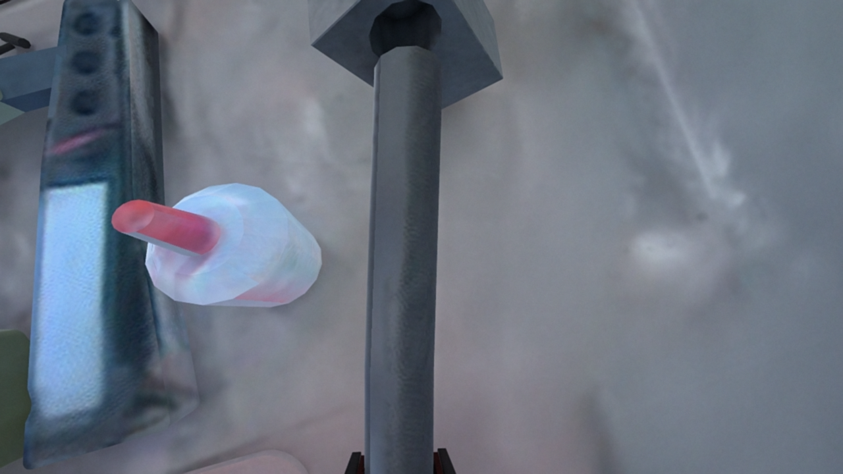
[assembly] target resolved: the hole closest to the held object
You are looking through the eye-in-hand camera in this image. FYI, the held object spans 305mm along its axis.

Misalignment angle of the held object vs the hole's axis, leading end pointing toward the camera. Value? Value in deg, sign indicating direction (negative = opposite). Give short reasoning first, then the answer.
Leading end at (408, 71)
50 mm back along its center line: (406, 163)
If it were straight, that would be at (419, 161)
The difference has a component of 1.7 px away from the camera
At about 0.77 px/mm, that's 1.7 / 0.77 = 2.2 mm
Its tail end leans asin(2.2 / 50) = 3° that way, so its leading end points toward the camera
=> 3

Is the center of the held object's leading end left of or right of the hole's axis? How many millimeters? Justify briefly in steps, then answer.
Leading end at (408, 71), hole at (405, 36)
Gap along the axis ≈ 16.9 mm
Pushed straight in, it lands at (405, 43)
Its miss has a component of 0.9 px left
Scale that way ≈ 1.89 px/mm
Offset = 0.9 / 1.89 = 0.5 mm
=> Left, 0.5 mm

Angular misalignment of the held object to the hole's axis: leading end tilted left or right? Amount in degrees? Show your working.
Leading end at (408, 71)
50 mm back along its center line: (406, 163)
If it were straight, that would be at (419, 161)
The difference has a component of 13.1 px left
At about 1.95 px/mm, that's 13.1 / 1.95 = 6.7 mm
Its tail end leans asin(6.7 / 50) = 8° that way, so its leading end points right
=> Right, 8°

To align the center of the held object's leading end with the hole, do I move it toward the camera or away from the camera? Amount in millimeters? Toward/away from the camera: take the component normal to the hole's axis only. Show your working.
Leading end at (408, 71), hole at (405, 36)
Gap along the axis ≈ 16.9 mm
Pushed straight in, it lands at (405, 43)
Its miss has a component of 6.7 px away from the camera
Scale that way ≈ 1.59 px/mm
Offset = 6.7 / 1.59 = 4.2 mm
=> Toward, 4.2 mm
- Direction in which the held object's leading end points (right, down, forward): [0.02, -1.00, 0.07]
